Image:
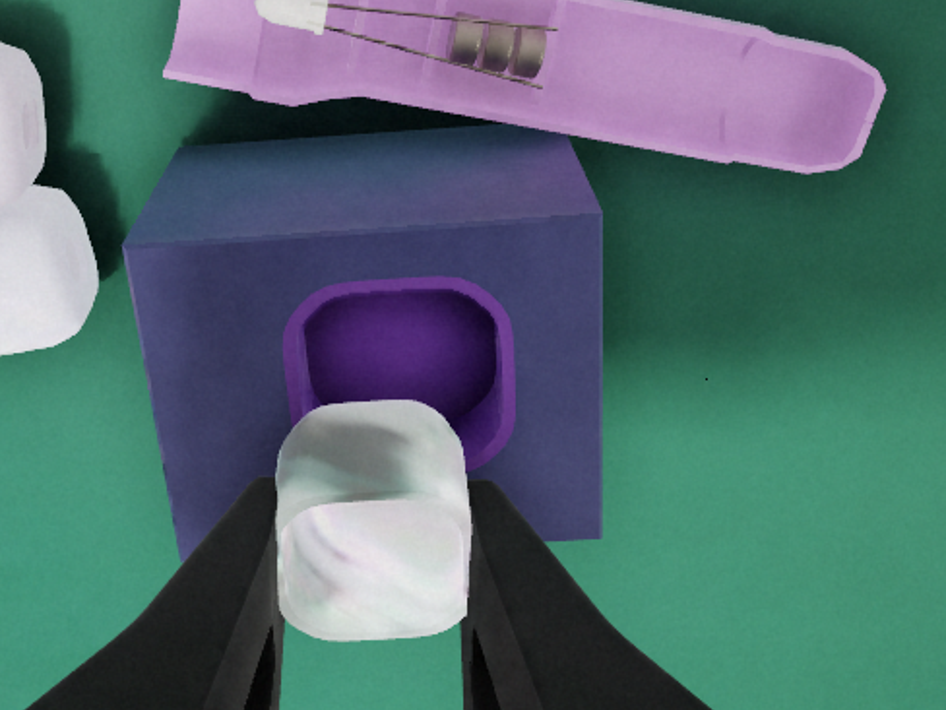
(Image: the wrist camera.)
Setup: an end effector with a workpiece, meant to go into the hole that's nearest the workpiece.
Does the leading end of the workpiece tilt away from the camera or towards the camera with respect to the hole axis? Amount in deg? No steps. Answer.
Towards, 7°
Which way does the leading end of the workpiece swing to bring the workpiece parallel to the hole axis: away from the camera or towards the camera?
Away
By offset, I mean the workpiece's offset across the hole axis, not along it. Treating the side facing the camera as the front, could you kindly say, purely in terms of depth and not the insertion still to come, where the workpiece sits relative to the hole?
Behind it
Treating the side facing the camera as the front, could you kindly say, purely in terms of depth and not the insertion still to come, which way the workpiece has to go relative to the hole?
Toward the front
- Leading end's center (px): (373, 456)
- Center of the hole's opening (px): (400, 382)
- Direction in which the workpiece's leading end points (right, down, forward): [0.00, -0.51, 0.86]
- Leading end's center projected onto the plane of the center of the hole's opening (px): (374, 423)
